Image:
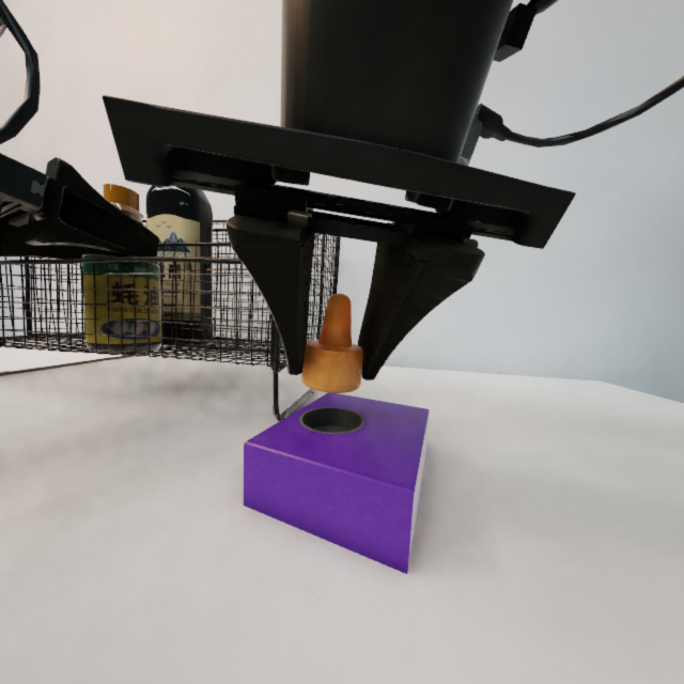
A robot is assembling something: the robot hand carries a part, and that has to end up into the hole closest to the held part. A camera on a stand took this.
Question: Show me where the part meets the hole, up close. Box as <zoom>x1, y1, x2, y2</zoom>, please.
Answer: <zoom>240, 250, 490, 500</zoom>
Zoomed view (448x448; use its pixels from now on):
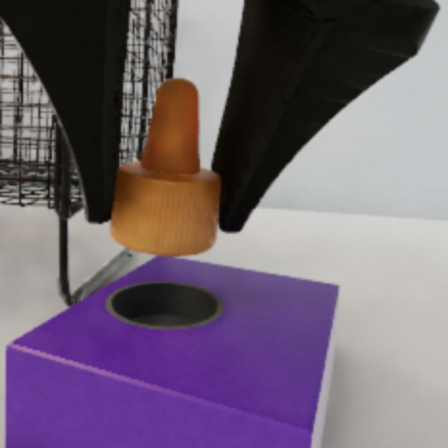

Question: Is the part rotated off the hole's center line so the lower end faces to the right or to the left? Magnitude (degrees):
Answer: Left, 4°

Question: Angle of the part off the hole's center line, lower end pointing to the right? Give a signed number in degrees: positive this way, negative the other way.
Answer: -4

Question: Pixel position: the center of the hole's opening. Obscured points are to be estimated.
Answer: [165, 302]

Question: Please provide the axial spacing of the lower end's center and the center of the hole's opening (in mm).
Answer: 21 mm

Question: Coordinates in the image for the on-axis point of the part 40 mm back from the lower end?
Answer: [177, 99]

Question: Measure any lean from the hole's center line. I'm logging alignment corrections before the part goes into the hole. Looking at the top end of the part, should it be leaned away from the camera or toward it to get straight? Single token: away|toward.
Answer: away

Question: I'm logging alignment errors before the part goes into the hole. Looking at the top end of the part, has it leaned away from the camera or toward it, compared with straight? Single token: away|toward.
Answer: toward

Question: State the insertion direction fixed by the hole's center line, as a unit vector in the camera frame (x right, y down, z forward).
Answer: [-0.05, 0.99, 0.09]

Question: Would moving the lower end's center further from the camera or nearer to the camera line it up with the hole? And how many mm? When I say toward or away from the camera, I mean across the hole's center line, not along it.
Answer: Further, 2 mm

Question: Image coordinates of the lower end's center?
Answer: [162, 235]

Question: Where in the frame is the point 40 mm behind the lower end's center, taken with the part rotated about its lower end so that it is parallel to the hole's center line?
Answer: [168, 99]

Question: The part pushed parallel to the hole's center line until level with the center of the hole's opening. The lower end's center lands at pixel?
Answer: [159, 304]

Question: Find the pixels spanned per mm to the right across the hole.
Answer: 3.3

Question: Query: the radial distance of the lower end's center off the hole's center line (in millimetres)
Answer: 2 mm
